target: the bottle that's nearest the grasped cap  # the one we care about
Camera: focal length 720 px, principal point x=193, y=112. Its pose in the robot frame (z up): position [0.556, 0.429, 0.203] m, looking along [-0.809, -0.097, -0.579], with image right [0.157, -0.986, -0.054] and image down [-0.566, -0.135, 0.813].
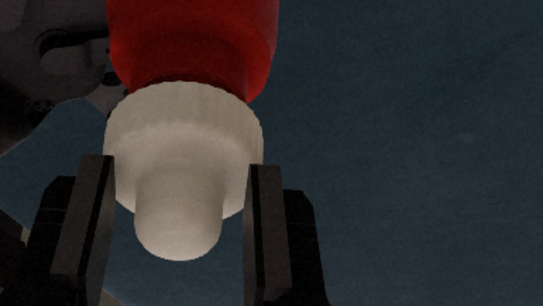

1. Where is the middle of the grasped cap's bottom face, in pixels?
x=184, y=137
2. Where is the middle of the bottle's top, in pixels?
x=186, y=106
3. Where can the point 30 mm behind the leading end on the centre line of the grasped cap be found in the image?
x=176, y=239
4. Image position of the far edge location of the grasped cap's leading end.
x=180, y=187
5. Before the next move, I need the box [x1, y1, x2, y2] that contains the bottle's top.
[127, 68, 246, 139]
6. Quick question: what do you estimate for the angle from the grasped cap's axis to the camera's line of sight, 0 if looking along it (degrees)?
47 deg
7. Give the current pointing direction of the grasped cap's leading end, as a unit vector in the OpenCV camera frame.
[0.04, -0.71, 0.70]
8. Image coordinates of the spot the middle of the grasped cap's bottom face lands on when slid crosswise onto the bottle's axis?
x=184, y=133
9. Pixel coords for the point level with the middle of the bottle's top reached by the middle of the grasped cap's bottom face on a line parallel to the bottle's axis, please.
x=186, y=111
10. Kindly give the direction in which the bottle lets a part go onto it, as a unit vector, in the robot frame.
[0.00, 0.00, -1.00]
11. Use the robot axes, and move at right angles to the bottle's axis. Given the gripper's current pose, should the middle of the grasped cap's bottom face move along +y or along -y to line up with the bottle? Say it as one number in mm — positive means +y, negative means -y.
0.2
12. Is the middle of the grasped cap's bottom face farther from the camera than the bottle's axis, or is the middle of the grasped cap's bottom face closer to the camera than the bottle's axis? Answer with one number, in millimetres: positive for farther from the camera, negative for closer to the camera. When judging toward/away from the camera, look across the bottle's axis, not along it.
2.1
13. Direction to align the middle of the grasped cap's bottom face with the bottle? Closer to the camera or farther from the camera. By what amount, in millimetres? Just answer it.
Closer, 2.1 mm
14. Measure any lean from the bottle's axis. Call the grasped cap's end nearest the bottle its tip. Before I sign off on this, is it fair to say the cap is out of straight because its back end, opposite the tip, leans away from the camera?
No
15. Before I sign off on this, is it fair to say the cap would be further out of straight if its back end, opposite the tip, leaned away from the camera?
No
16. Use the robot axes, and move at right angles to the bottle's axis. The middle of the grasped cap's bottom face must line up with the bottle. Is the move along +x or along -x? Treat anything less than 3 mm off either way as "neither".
neither
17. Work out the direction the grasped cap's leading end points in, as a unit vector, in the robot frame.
[-0.16, -0.02, -0.99]
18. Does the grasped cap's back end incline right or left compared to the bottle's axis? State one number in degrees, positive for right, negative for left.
0
